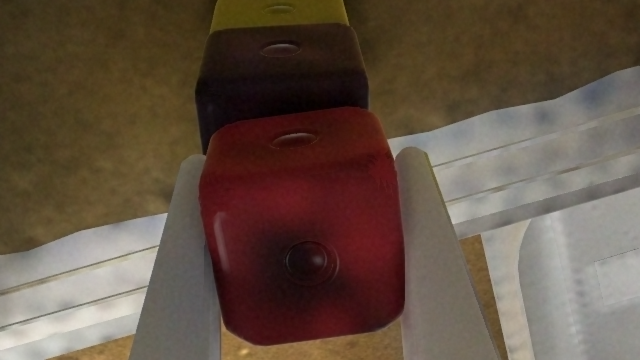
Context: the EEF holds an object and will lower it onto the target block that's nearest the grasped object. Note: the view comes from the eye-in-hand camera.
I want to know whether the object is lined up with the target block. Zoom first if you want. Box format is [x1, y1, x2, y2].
[120, 10, 430, 320]
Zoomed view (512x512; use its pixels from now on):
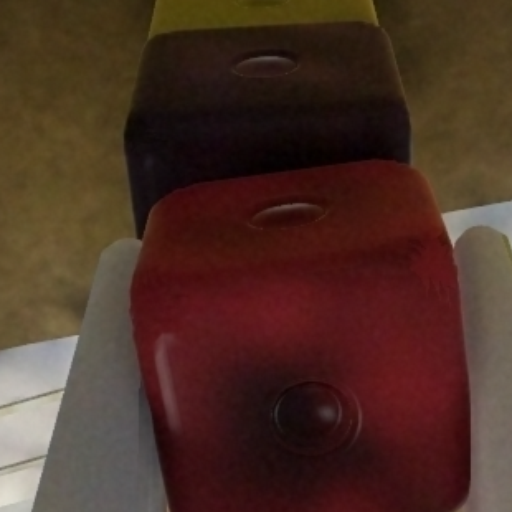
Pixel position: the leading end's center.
(303, 289)
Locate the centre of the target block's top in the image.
(273, 246)
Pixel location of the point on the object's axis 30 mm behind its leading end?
(310, 405)
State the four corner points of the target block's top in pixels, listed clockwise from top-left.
(123, 131), (403, 116), (406, 350), (155, 364)
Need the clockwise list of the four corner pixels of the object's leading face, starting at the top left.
(152, 185), (418, 149), (443, 385), (197, 418)
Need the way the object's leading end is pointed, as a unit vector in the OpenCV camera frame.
[-0.04, -0.39, 0.92]
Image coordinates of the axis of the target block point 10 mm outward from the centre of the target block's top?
(273, 287)
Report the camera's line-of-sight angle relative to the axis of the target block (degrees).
29°
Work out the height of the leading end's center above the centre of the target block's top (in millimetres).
4.3 mm
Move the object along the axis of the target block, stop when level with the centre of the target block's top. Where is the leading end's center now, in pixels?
(303, 272)
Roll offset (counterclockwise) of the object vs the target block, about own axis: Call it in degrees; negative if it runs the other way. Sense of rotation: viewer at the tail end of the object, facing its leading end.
5
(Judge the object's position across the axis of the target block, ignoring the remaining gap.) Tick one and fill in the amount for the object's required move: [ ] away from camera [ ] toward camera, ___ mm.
Toward camera, 3.8 mm
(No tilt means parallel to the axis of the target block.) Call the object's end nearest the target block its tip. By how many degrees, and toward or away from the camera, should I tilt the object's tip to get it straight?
7 degrees, toward the camera.
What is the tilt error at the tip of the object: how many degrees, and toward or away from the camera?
7° away from the camera
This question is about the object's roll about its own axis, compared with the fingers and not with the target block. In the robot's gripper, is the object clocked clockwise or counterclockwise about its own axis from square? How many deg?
counterclockwise, 6°
